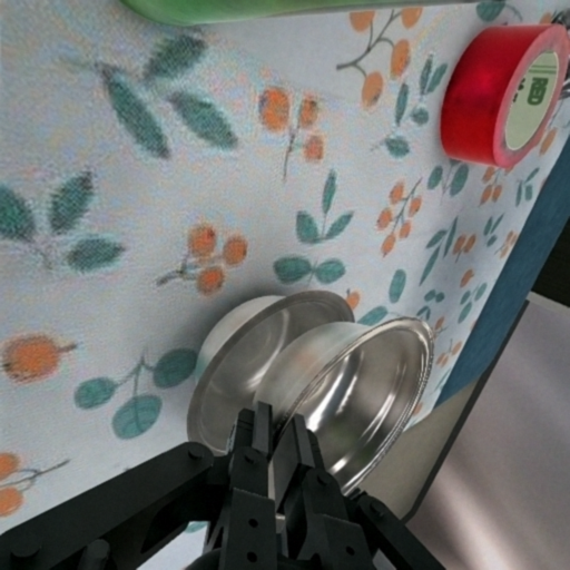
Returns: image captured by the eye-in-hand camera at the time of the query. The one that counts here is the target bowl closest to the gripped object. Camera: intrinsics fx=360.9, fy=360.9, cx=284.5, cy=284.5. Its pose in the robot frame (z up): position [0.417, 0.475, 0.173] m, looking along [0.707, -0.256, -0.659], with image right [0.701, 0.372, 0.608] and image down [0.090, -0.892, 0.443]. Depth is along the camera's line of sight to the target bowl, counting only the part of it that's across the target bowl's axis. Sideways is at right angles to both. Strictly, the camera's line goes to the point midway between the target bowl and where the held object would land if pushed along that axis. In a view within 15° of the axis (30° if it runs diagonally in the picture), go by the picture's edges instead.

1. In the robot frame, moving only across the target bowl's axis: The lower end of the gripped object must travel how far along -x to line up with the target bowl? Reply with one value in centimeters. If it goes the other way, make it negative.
-0.1
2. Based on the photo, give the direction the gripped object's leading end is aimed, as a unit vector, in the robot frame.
[0.02, -0.04, -1.00]
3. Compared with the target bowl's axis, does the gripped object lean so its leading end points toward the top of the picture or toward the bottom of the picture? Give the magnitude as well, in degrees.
down, 1.2°
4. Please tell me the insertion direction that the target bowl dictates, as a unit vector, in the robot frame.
[0.00, 0.00, -1.00]
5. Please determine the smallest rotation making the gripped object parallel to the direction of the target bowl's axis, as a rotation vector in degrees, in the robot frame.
[2, 1, 0]
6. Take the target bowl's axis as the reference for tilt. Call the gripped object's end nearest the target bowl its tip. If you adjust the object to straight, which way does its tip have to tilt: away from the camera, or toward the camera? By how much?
Toward the camera, 1.9 degrees
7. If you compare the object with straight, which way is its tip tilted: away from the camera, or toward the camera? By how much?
Away from the camera, 1.9 degrees
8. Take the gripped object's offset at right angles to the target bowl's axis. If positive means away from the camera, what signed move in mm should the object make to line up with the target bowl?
+8 mm
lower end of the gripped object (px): [302, 378]
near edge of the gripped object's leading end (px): [278, 353]
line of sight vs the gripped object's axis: 58.4°
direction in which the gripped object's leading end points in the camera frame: [-0.61, -0.41, 0.68]
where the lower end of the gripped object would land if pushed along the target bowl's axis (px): [288, 365]
